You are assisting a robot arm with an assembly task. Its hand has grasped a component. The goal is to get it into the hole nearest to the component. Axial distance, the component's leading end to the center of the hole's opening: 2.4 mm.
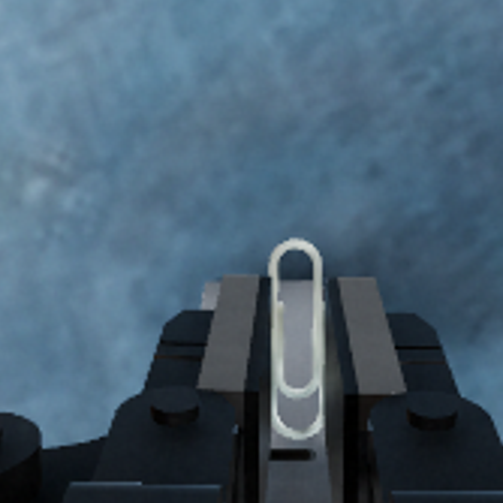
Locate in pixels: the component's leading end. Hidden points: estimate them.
(298, 438)
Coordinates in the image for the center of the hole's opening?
(274, 455)
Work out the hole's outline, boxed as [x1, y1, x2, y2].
[238, 449, 311, 460]
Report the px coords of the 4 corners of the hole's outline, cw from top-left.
(238, 449), (310, 449), (311, 460), (238, 460)
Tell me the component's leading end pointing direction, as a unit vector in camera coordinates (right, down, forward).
[0.00, 0.99, 0.11]
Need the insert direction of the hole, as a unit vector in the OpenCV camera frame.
[0.01, 1.00, 0.09]
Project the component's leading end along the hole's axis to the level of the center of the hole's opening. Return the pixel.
(298, 454)
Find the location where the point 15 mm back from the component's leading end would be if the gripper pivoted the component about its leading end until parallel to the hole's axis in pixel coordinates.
(297, 334)
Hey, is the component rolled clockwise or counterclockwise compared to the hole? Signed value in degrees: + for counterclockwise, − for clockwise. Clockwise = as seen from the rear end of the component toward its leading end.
4
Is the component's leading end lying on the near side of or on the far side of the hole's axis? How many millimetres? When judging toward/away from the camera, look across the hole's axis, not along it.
0.1 mm to the far side
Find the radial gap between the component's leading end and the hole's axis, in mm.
3.3
